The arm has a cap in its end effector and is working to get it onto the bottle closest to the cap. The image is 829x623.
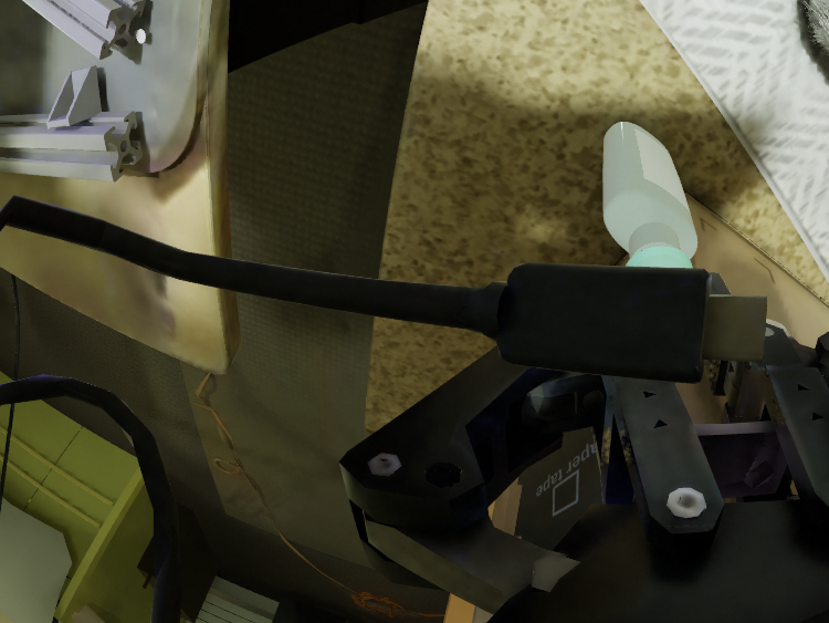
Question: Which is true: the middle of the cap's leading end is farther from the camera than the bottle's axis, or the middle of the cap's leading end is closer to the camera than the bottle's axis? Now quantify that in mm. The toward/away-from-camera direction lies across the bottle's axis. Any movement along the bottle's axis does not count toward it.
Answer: Farther, 0.2 mm
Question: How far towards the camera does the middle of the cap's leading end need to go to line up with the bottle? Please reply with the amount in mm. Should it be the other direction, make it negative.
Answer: 0.2
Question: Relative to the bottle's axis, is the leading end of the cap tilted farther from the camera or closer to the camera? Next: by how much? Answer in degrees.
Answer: Closer, 9 degrees
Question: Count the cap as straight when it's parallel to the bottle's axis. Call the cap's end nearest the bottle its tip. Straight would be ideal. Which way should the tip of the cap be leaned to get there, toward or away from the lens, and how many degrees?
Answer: Away from the lens, 9°
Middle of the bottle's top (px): (656, 264)
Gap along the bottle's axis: 4.0 mm
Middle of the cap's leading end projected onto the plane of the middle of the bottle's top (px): (657, 265)
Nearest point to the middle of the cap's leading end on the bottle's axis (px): (657, 271)
